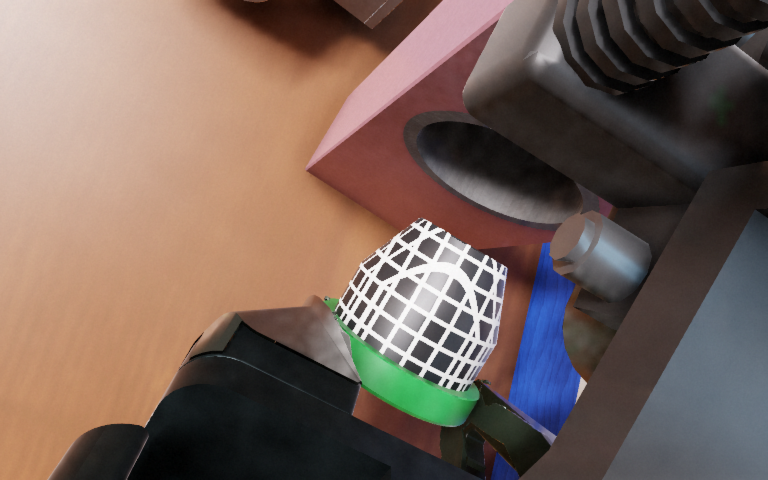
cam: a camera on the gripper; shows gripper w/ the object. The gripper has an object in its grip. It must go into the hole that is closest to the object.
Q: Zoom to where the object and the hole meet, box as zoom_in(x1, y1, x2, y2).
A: zoom_in(290, 60, 680, 450)
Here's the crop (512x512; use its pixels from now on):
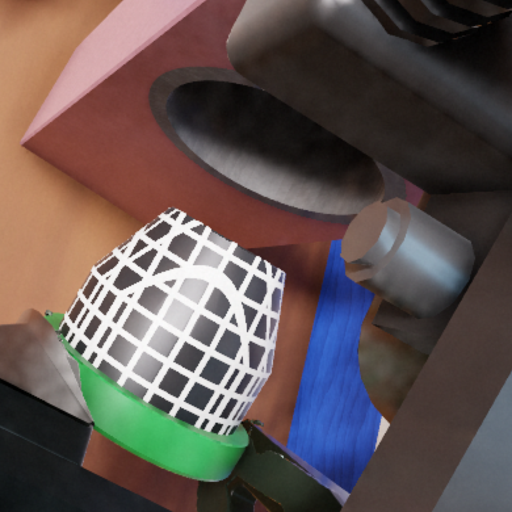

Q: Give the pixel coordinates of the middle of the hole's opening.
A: x=270, y=153

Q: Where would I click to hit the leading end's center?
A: x=228, y=239

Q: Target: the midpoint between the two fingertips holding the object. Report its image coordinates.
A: x=120, y=396

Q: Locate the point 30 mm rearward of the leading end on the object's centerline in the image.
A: x=147, y=374

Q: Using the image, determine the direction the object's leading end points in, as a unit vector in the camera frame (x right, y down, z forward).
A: [0.51, -0.86, -0.06]

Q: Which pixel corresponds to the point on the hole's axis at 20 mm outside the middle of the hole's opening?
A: x=224, y=243

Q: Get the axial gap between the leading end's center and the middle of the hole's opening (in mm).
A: 18.2 mm

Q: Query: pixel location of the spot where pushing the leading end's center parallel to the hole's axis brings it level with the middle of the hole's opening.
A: x=269, y=158

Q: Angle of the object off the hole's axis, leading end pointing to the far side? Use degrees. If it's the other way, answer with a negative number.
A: -17

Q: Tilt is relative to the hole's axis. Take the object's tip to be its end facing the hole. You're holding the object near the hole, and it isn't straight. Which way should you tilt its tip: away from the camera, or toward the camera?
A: away

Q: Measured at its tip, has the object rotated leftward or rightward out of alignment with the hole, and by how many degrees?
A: Rightward, 4°

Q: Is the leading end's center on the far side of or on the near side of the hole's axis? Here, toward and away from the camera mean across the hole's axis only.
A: far side

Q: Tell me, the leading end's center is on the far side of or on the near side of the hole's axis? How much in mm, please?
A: far side, 2.5 mm
